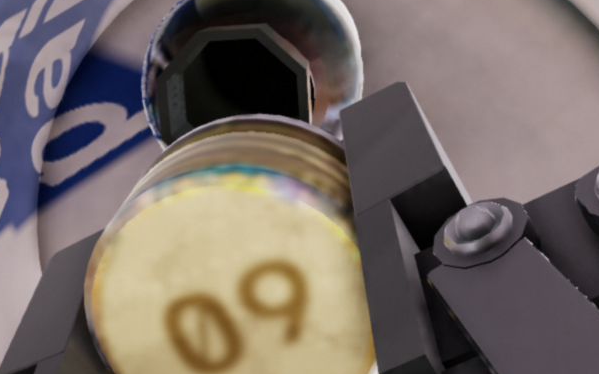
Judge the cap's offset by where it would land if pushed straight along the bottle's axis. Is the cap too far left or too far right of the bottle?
right
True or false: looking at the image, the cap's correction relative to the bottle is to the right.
False
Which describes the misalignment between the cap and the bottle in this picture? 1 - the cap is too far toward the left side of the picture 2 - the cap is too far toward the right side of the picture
2
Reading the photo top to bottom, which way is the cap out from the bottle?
Toward the bottom
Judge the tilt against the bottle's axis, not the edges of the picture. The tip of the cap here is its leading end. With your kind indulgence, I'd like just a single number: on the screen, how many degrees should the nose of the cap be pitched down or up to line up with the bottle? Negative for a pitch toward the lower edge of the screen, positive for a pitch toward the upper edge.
-7°
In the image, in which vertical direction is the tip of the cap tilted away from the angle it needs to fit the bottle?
Up
